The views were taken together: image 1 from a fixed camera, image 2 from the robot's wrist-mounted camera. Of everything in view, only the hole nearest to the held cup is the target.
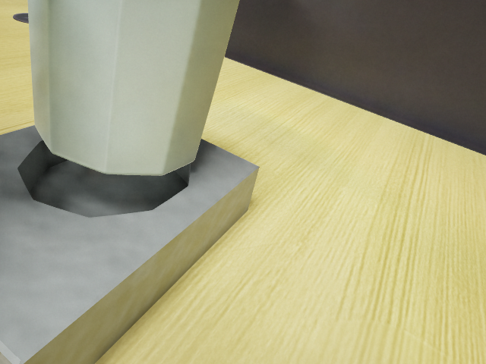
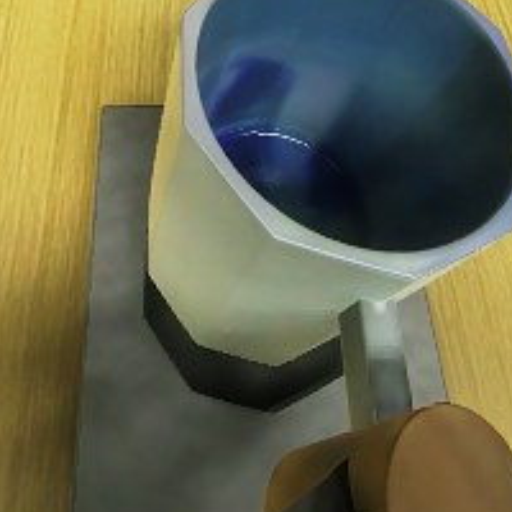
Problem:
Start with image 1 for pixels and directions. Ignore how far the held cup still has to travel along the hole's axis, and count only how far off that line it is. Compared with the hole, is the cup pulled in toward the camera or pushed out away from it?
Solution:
Pushed out

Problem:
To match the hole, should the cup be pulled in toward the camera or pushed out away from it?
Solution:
Pulled in

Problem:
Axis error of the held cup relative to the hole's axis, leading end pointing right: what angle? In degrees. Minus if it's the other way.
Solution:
-7

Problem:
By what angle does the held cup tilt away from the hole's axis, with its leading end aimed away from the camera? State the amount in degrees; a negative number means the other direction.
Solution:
-1
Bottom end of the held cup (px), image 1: [124, 134]
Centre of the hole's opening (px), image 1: [113, 163]
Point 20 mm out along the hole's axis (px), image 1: [111, 130]
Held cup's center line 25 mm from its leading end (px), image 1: [129, 90]
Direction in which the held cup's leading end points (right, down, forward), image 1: [-0.30, 0.81, 0.51]
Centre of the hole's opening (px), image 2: [263, 263]
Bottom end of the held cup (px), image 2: [263, 226]
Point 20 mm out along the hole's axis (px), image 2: [273, 253]
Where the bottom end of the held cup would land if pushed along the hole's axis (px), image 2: [257, 234]
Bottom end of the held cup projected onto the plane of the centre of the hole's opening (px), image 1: [124, 155]

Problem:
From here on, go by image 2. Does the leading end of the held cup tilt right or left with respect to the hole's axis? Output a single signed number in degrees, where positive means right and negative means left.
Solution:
-3

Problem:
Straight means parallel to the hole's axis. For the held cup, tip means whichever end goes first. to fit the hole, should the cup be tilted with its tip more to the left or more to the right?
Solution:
right
